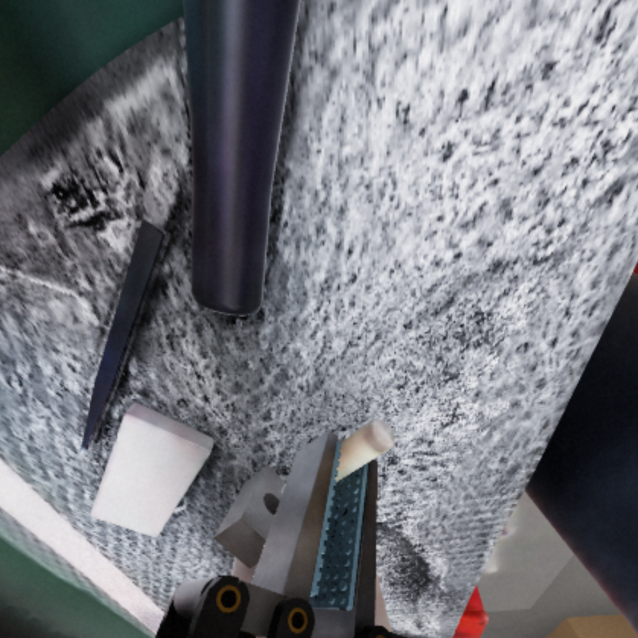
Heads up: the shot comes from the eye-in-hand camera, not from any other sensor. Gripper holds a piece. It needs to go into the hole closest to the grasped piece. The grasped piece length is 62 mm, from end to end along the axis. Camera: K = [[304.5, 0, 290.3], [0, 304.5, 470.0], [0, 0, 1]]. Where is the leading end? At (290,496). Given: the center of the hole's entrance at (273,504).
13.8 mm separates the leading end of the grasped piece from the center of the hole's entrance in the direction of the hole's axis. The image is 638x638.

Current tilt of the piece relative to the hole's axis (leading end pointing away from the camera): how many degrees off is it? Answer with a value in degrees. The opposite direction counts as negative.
16
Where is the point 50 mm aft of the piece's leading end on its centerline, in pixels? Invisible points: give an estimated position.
(361,447)
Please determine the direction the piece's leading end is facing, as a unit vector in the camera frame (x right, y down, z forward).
[-0.56, 0.44, 0.70]
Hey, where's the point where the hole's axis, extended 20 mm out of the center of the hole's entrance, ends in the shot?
(300,485)
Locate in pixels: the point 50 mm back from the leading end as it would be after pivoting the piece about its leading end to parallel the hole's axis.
(372,439)
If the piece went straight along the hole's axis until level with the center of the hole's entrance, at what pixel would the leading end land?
(272,508)
